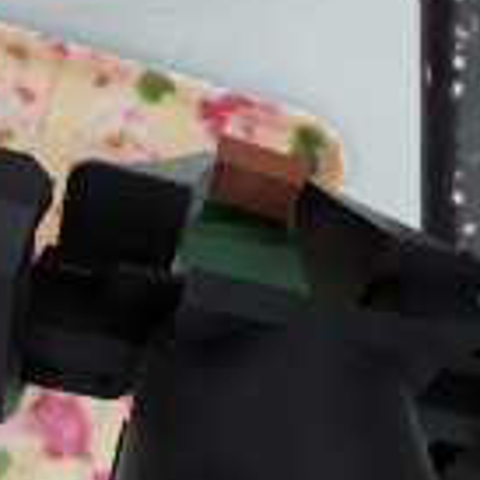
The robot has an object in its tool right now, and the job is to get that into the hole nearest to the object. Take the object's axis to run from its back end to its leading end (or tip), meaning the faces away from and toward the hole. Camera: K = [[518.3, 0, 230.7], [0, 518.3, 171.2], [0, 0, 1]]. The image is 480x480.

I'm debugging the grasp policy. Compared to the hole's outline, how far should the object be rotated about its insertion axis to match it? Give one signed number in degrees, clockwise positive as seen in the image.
-9°

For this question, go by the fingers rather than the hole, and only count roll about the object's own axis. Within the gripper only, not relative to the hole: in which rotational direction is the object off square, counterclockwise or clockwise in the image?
Clockwise

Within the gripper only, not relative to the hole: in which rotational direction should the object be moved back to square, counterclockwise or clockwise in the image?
Counterclockwise

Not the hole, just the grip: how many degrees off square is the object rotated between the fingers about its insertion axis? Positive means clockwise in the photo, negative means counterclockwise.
7°

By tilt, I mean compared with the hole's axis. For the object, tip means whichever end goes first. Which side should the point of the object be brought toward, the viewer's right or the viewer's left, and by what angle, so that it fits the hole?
The viewer's right, 8°

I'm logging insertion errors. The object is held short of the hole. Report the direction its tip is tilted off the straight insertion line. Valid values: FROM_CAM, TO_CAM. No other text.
FROM_CAM
